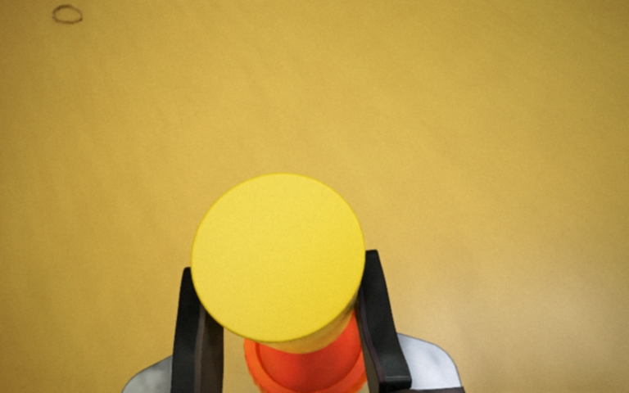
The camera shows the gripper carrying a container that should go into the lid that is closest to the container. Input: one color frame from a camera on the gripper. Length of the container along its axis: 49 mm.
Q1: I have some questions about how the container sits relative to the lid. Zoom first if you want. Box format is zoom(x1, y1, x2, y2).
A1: zoom(90, 43, 440, 393)
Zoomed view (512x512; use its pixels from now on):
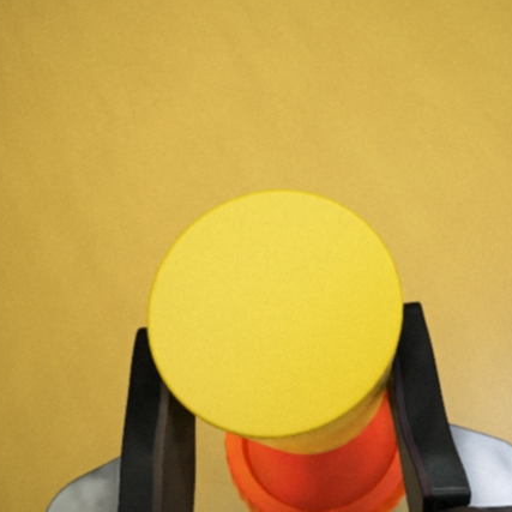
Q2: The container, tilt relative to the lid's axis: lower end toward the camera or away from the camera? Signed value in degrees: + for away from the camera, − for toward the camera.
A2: +12
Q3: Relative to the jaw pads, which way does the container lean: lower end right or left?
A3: Right
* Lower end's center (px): (307, 372)
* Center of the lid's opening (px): (319, 428)
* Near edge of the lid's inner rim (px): (345, 504)
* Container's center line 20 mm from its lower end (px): (295, 349)
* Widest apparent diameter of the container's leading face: 161 px
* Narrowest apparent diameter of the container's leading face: 156 px
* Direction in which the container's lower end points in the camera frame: [0.09, 0.39, 0.92]
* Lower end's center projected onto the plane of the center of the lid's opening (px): (325, 427)
